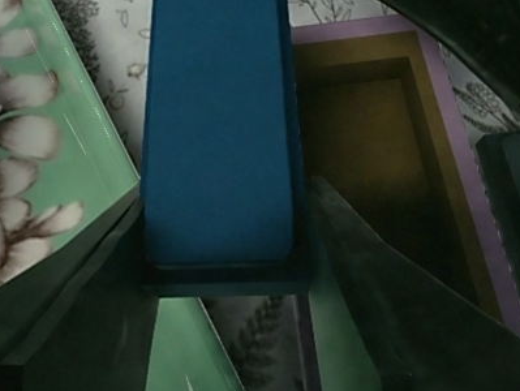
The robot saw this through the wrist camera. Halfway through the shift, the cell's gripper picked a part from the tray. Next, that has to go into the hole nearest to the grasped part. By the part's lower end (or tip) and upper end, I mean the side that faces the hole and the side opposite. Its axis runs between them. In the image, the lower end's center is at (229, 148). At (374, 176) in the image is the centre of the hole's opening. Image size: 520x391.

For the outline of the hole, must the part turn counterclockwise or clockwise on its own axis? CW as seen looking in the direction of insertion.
Counterclockwise
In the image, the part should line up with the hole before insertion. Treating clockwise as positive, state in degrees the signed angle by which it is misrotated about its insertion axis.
+4.0°
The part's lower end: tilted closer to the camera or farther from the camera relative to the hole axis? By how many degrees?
1.4 degrees closer
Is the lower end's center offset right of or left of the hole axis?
Left
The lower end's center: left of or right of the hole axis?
Left
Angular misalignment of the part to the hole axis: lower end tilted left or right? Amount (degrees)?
0.8 degrees right
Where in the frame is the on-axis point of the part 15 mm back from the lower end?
(222, 124)
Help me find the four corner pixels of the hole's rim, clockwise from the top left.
(289, 70), (408, 55), (481, 312), (330, 327)
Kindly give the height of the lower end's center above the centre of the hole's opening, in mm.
16.9
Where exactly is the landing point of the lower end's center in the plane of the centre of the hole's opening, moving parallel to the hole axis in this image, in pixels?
(235, 170)
